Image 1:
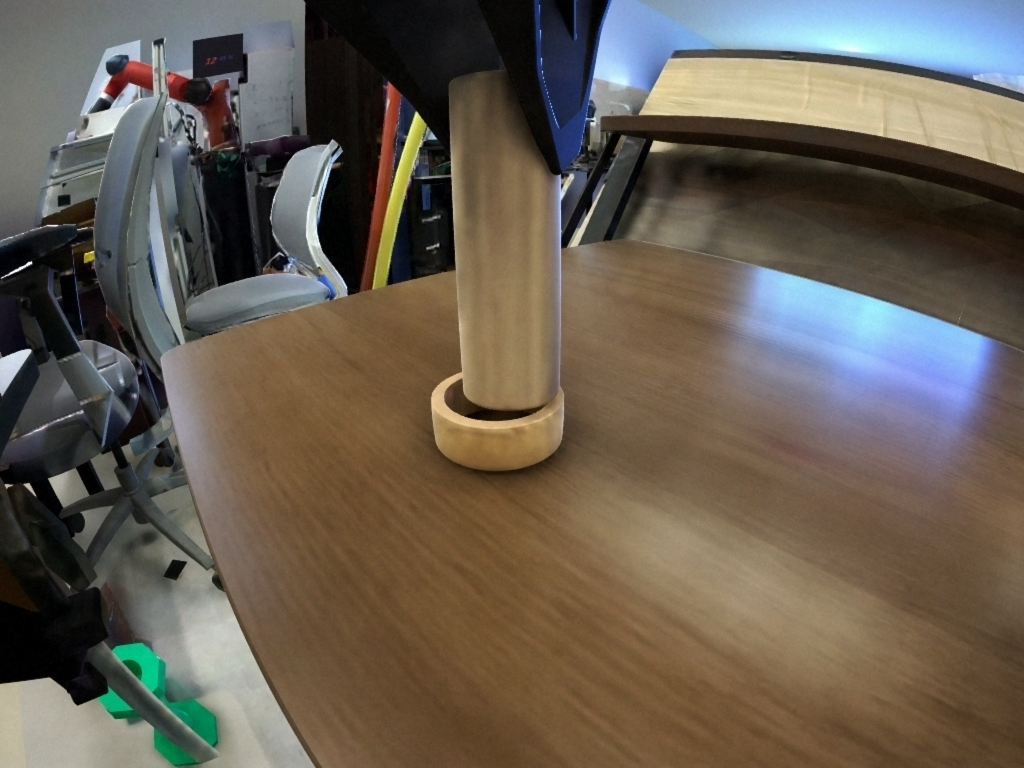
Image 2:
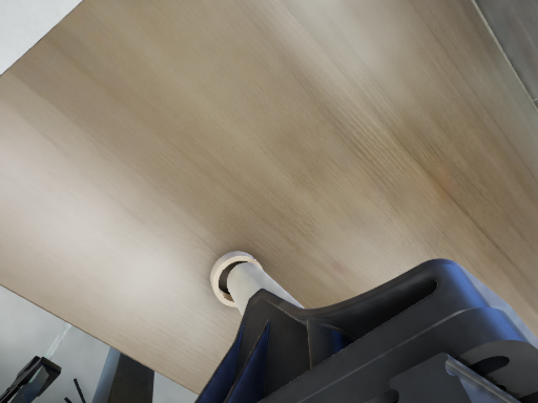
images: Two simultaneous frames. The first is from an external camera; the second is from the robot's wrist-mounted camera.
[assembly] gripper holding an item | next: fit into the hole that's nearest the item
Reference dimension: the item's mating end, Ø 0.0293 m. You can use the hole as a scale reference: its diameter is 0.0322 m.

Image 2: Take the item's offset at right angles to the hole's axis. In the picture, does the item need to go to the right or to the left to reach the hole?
It needs to go to the left.
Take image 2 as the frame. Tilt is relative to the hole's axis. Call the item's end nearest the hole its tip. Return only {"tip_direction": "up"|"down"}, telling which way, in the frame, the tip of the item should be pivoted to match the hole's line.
{"tip_direction": "up"}
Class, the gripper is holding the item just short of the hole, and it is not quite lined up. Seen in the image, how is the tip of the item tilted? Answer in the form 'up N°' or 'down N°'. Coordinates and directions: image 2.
down 2°
